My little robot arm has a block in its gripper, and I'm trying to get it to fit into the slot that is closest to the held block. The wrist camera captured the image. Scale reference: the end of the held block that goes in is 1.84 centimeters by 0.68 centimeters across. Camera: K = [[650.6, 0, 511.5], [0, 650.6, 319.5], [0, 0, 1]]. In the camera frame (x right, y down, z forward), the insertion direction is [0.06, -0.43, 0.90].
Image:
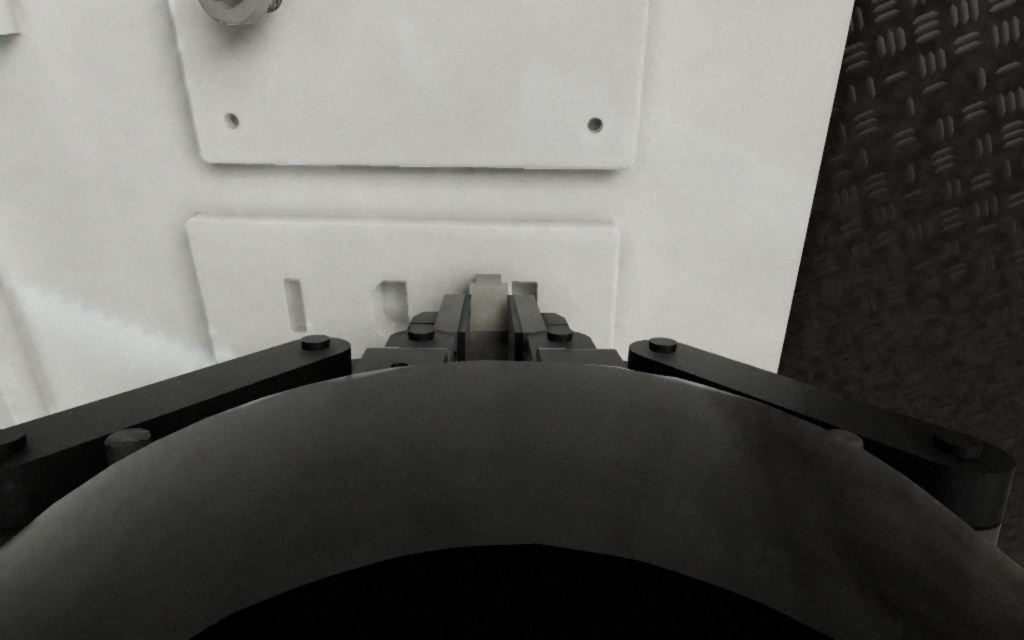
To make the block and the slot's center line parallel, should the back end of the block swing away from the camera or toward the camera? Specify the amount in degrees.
1° away

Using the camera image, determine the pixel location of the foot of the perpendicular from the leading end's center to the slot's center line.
[522, 316]

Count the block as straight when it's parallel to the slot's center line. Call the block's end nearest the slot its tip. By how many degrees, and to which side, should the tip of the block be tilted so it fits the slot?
6° to the right

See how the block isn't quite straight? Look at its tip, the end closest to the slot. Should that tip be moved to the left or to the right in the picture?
Right

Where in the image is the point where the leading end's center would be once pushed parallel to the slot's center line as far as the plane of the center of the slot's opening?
[488, 304]

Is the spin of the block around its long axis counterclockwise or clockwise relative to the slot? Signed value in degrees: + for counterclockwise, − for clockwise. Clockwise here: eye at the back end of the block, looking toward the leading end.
-1

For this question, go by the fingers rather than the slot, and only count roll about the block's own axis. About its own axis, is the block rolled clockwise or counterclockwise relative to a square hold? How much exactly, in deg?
1° counterclockwise

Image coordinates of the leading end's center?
[488, 305]

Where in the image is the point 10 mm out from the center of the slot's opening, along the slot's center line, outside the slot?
[521, 330]

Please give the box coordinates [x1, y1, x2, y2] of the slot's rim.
[509, 281, 537, 345]

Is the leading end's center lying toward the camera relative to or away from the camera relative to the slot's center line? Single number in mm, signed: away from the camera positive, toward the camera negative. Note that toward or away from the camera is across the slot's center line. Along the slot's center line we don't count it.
-1.5

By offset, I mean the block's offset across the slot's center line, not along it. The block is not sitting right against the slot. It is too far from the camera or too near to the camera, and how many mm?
Too near to the camera, by 1.5 mm.

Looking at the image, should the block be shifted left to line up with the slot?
No

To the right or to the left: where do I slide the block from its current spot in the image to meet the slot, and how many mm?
To the right, 9.8 mm

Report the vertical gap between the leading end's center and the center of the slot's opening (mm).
1.0

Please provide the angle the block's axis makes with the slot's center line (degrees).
6
